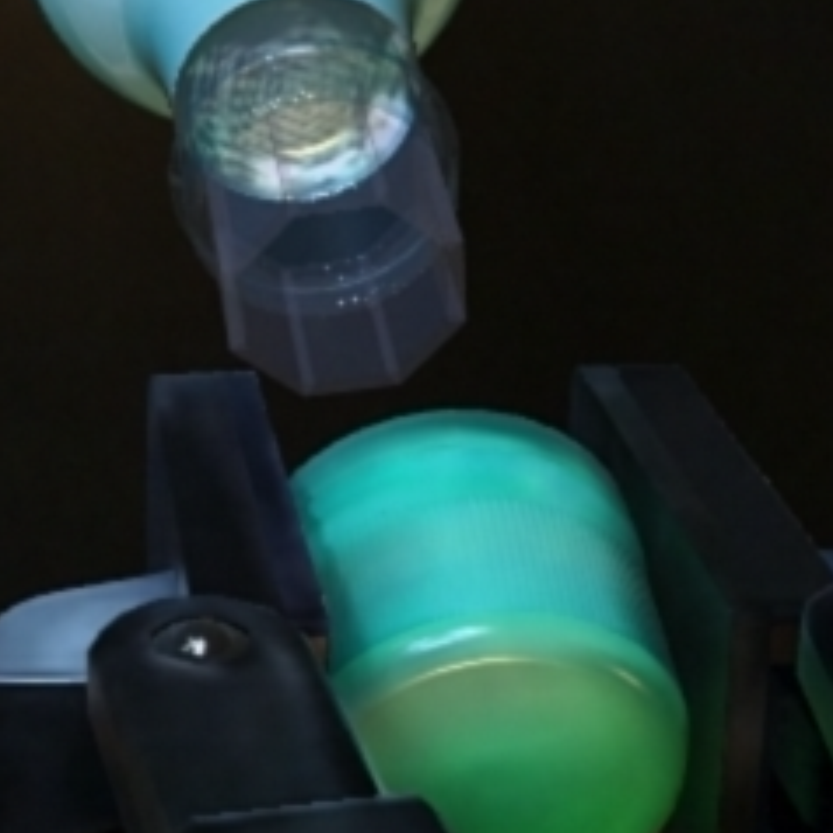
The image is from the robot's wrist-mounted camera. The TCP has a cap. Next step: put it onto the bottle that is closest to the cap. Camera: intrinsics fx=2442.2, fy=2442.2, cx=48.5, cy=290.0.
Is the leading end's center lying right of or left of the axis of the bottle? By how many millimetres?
Right, 1.9 mm
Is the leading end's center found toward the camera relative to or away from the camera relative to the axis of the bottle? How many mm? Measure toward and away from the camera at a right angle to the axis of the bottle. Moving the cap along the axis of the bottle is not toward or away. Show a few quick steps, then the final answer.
Leading end at (438,559), bottle at (344,296)
Gap along the axis ≈ 38.3 mm
Pushed straight on, it lands at (355,239)
Its miss has a component of 52.7 px toward the camera
Scale that way ≈ 10.19 px/mm
Offset = 52.7 / 10.19 = 5.2 mm
Answer: Toward, 5.2 mm
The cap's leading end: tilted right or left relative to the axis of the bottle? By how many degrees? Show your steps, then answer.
Leading end at (438,559)
20 mm back along its center line: (490,781)
If it were straight, that would be at (495,782)
The difference has a component of 4.4 px left
At about 16.92 px/mm, that's 4.4 / 16.92 = 0.3 mm
Its rear end leans asin(0.3 / 20) = 1° that way, so its leading end points right
Answer: Right, 1°
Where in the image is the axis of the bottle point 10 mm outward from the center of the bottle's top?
(363,370)
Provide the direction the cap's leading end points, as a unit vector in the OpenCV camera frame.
[-0.03, -0.57, 0.82]
